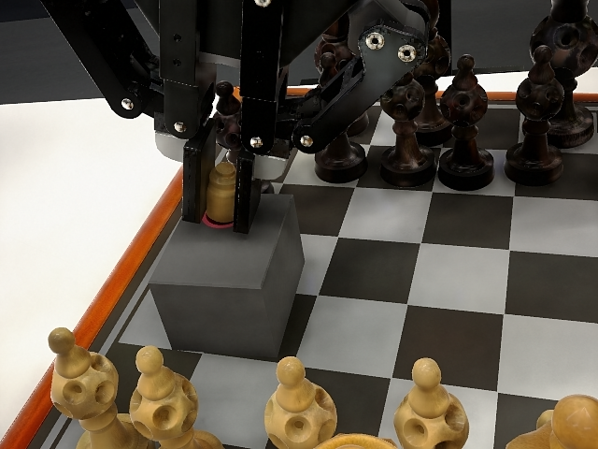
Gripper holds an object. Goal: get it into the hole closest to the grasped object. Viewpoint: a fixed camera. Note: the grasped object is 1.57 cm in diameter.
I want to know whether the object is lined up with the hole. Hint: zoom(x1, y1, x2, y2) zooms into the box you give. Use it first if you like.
zoom(170, 130, 290, 250)
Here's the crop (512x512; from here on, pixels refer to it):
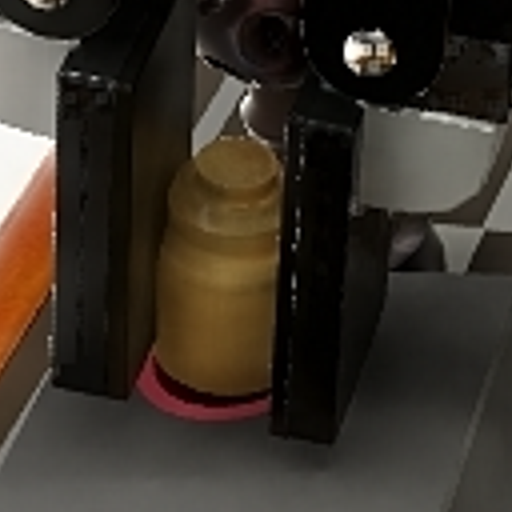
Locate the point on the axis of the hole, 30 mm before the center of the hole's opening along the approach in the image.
[174, 97]
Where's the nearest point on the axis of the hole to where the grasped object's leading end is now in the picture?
[234, 334]
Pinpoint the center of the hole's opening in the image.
[238, 351]
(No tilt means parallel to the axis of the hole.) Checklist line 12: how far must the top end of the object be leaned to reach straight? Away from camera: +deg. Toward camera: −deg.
7°
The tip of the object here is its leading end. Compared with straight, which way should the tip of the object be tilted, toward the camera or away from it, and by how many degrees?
Toward the camera, 7°
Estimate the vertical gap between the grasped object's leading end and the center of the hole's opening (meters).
0.0020
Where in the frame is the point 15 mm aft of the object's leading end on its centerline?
[233, 230]
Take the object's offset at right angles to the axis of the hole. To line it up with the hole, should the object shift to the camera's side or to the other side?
the other side
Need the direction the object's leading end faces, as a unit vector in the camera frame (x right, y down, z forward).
[-0.11, 0.73, 0.67]
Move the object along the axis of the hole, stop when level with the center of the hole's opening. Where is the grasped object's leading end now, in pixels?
[230, 365]
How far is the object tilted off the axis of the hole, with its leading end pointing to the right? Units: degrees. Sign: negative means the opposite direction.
-13
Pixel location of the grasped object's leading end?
[226, 349]
